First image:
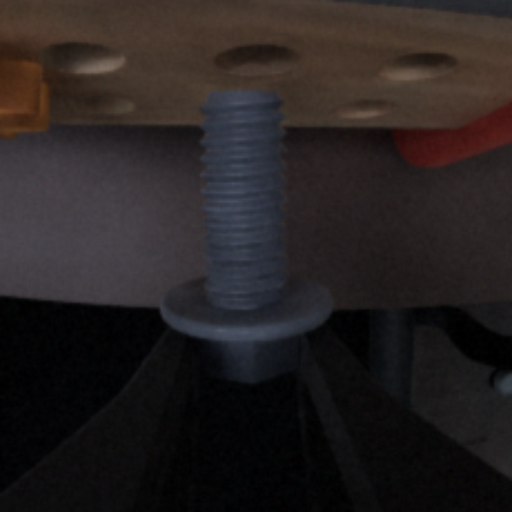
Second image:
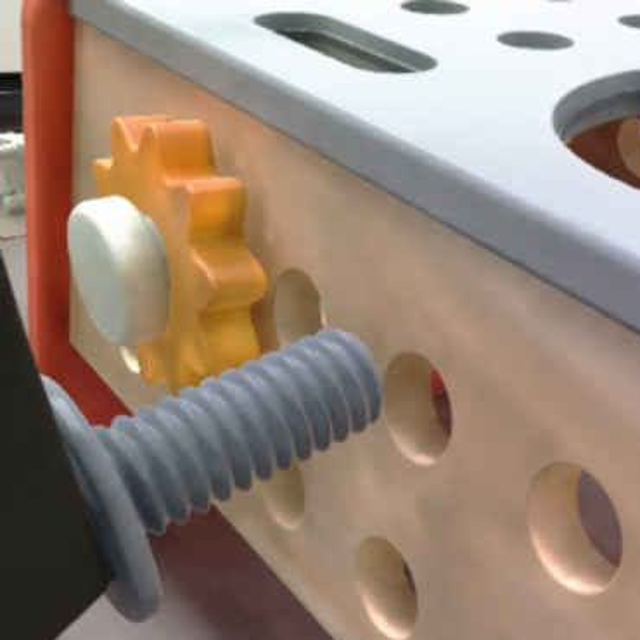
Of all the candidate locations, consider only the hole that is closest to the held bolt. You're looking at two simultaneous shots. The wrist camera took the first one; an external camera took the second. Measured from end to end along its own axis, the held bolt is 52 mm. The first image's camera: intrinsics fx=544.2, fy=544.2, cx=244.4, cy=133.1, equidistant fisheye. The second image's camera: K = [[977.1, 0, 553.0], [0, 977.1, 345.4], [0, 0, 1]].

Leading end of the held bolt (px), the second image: (360, 372)
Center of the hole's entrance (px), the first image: (257, 60)
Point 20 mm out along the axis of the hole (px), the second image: (298, 434)
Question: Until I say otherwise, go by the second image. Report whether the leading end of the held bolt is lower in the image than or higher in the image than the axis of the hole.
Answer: Higher
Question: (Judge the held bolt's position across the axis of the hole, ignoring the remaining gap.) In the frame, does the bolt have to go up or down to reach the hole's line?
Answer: It has to go down in the frame.
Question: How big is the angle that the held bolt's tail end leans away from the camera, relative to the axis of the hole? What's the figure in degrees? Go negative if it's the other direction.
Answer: 7
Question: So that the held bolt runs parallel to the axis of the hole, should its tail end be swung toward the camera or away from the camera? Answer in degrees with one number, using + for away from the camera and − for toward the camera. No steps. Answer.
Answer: -7
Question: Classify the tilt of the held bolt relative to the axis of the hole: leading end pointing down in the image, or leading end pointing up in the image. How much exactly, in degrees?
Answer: Up, 13°
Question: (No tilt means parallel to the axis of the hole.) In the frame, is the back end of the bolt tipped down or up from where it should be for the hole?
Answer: down
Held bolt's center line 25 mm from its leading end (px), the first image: (247, 227)
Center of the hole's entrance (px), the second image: (415, 408)
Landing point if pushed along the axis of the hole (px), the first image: (243, 49)
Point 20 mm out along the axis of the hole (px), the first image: (260, 160)
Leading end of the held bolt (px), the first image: (244, 92)
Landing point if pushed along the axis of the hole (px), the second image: (407, 363)
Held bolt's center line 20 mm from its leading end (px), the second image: (235, 430)
